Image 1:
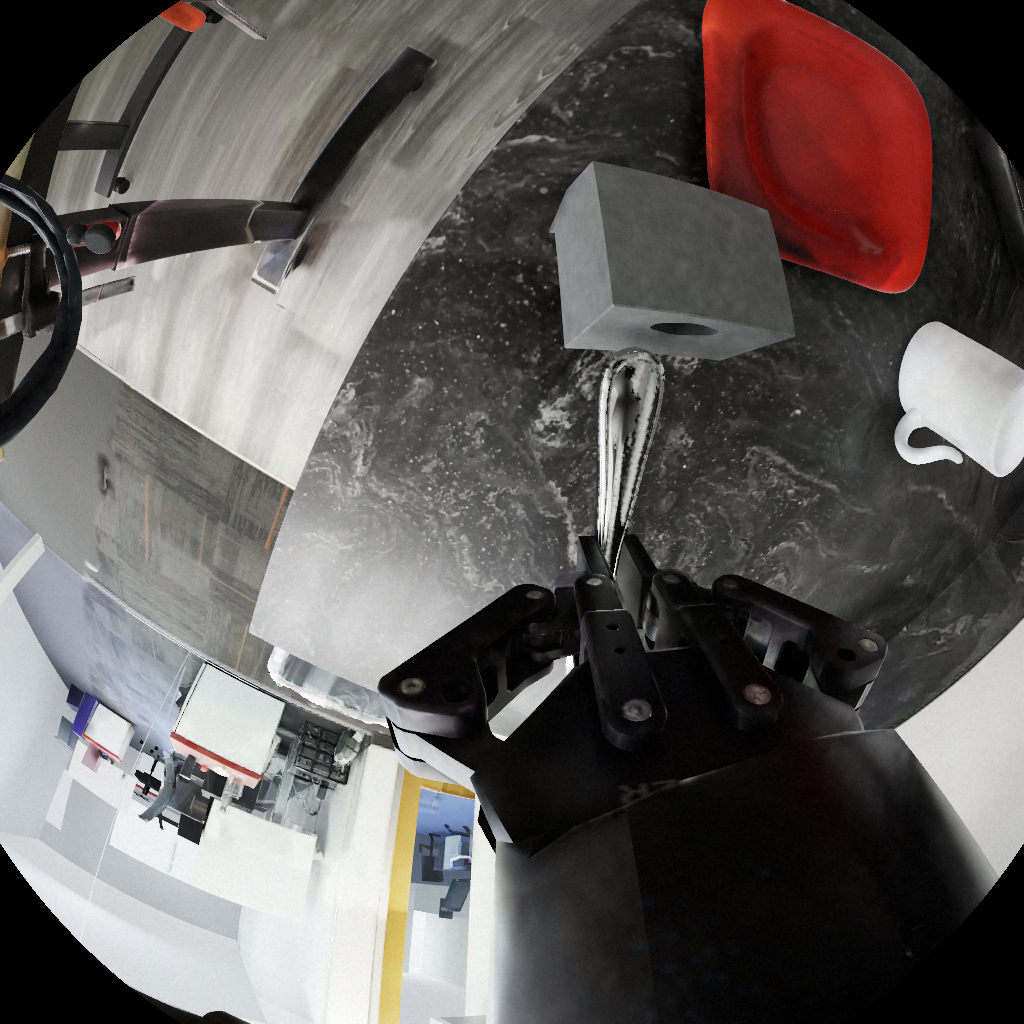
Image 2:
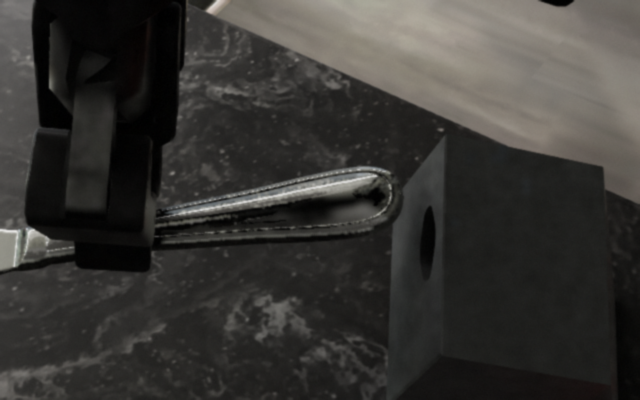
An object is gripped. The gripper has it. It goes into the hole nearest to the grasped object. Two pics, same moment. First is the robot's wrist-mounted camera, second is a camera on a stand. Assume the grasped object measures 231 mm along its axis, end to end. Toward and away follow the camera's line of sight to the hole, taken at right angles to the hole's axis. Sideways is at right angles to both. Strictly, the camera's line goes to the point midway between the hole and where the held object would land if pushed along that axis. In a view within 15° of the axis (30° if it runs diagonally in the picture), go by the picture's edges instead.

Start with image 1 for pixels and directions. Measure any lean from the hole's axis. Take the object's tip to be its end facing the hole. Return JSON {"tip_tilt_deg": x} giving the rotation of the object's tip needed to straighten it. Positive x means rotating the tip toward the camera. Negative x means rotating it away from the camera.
{"tip_tilt_deg": -30.5}

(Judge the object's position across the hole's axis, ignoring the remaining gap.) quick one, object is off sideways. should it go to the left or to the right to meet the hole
to the right

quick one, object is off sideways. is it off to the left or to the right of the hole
to the left

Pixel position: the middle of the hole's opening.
[685, 329]

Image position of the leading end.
[635, 347]

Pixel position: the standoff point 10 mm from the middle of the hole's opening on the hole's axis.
[688, 360]

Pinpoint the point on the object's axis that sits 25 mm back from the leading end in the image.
[627, 422]

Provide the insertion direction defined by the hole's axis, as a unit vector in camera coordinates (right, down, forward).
[-0.05, -0.99, -0.11]

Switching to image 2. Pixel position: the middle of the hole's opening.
[427, 243]

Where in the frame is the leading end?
[402, 195]

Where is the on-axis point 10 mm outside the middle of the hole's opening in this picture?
[393, 237]

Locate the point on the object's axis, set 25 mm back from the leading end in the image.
[317, 207]

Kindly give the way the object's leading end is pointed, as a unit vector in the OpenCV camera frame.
[0.97, -0.14, -0.21]

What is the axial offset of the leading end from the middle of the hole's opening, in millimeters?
6.4

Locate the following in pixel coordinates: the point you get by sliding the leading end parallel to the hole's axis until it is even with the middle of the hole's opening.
[423, 199]

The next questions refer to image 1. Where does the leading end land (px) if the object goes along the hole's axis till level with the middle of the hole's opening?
[633, 327]
